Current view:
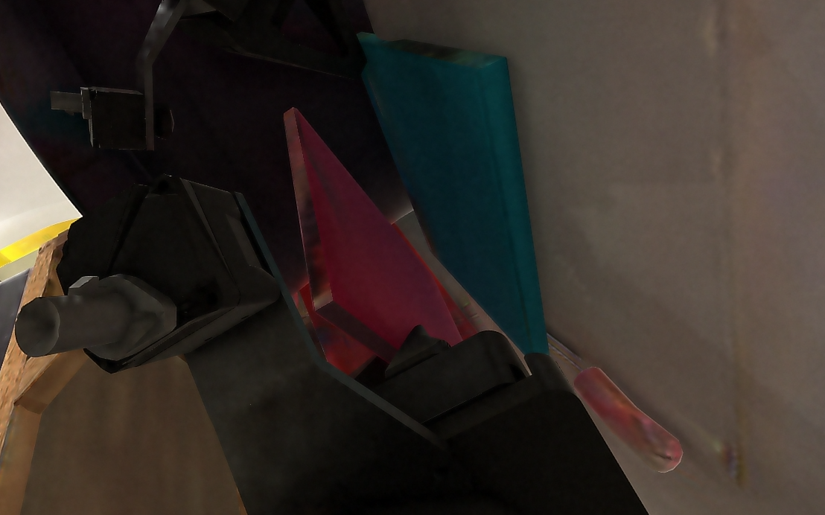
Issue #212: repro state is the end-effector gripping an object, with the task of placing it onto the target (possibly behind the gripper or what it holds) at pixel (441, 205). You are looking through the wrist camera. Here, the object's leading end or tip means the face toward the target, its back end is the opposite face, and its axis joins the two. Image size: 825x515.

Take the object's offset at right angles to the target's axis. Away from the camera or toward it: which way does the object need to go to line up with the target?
away

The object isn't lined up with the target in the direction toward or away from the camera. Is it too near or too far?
Too near

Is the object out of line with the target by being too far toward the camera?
Yes

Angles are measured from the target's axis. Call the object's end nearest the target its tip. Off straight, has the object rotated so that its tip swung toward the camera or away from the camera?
Toward the camera

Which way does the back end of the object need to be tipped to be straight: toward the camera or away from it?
The back end needs to be tipped toward the camera.

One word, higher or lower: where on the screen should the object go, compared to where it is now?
higher

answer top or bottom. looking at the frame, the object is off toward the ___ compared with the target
bottom

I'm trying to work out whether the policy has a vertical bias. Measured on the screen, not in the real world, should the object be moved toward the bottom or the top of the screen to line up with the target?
Top
